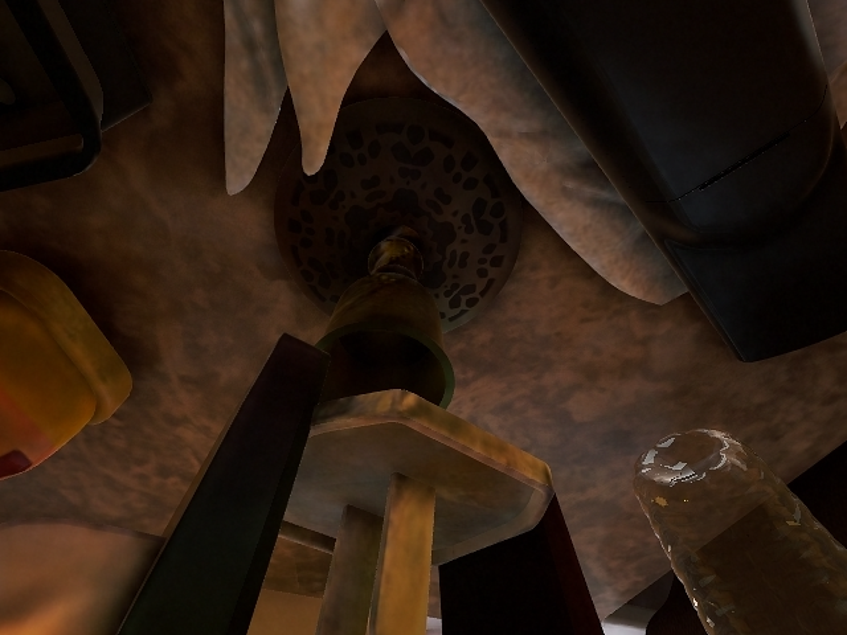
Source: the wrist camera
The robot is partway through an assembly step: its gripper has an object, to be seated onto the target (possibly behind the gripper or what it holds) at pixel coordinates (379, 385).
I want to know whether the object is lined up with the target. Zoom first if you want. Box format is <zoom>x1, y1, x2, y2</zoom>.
<zoom>160, 135, 660, 635</zoom>
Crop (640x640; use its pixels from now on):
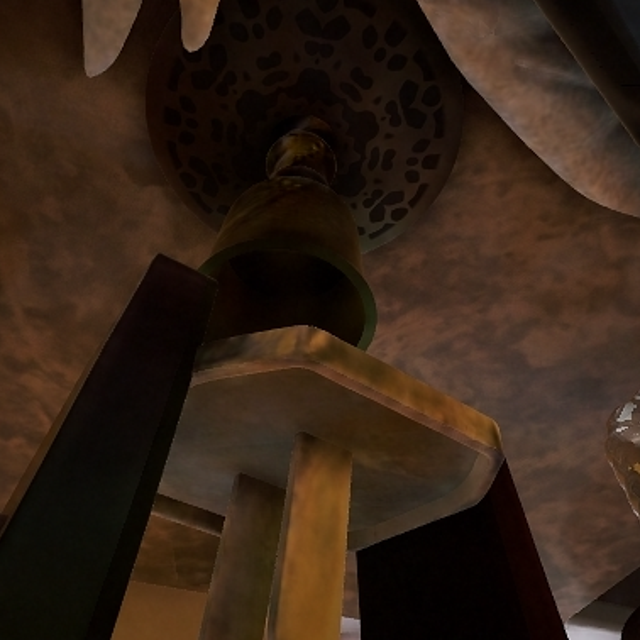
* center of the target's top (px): [280, 320]
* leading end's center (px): [292, 451]
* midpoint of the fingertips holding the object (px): [296, 387]
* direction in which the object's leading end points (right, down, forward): [0.08, -0.64, 0.76]
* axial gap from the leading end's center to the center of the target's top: 24 mm
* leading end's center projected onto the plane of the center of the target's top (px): [303, 311]
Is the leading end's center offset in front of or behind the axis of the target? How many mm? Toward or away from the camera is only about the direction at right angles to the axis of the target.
2 mm in front
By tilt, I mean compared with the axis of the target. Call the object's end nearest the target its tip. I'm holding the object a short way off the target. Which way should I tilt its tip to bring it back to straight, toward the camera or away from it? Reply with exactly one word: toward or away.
away
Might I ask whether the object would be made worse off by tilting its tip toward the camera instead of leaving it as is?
Yes
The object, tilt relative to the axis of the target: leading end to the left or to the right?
right
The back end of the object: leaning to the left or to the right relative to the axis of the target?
left
